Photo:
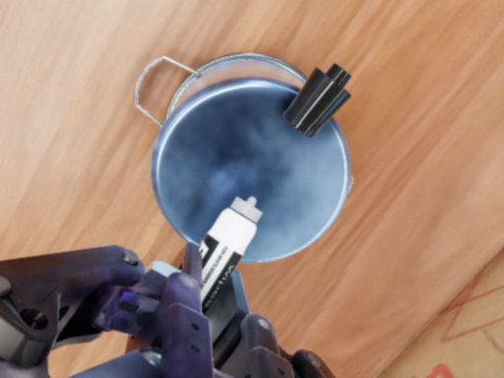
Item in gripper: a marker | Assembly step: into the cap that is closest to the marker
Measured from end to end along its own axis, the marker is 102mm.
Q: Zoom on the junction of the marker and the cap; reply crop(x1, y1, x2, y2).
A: crop(180, 70, 400, 290)
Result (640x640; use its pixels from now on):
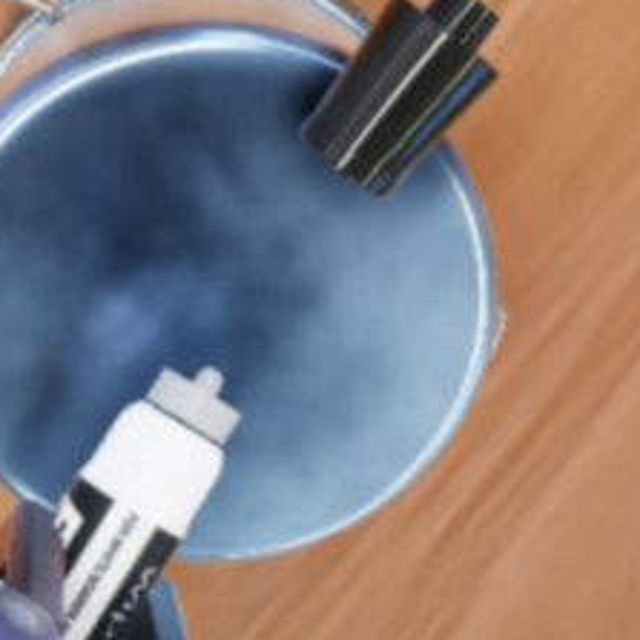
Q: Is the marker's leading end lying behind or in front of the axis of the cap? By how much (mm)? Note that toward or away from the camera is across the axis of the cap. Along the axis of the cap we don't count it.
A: Hard to tell from this view: somewhere between 11.0 mm in front and 2.0 mm behind. I'd look again from closer, or from another side.
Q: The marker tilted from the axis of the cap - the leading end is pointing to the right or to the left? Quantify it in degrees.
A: 6.5° left
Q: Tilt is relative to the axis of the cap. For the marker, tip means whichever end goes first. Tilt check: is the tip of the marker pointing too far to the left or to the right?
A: left
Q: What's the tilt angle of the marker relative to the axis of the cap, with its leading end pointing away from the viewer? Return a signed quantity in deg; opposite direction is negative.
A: 21.4
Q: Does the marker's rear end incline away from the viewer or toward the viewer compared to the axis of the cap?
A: toward
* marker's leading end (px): (216, 370)
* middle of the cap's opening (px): (342, 164)
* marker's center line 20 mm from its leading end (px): (142, 488)
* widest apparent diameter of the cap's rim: 101 px
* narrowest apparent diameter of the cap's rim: 14 px
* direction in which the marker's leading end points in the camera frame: [0.53, -0.84, 0.07]
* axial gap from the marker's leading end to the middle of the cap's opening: 33.6 mm
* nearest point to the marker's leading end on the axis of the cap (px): (200, 342)
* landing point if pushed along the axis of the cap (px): (363, 188)
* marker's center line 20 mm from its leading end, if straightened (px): (136, 469)
